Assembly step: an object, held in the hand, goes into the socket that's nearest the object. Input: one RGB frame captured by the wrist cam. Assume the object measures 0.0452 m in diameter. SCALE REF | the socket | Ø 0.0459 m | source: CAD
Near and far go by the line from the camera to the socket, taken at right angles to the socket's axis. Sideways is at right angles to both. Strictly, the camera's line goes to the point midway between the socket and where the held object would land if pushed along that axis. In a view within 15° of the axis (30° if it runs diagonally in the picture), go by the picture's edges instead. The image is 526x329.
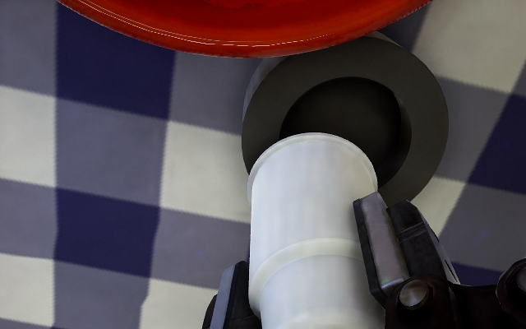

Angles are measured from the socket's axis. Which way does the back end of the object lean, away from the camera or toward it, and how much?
Away from the camera, 4 degrees.

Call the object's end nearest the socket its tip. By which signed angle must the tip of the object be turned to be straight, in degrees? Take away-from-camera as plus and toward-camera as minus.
+4°

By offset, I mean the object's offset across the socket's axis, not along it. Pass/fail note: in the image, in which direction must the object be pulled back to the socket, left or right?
Right

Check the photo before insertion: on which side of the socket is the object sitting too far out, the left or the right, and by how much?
The left, 16.2 mm

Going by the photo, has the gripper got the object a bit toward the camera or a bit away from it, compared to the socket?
A bit away from the camera, 11.2 mm.

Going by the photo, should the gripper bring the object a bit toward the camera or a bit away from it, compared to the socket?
A bit toward the camera, 11.2 mm.

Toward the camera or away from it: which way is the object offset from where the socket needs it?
Away

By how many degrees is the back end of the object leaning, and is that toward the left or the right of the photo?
4°, toward the left.

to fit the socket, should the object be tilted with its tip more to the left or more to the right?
left

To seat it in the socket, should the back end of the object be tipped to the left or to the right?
right
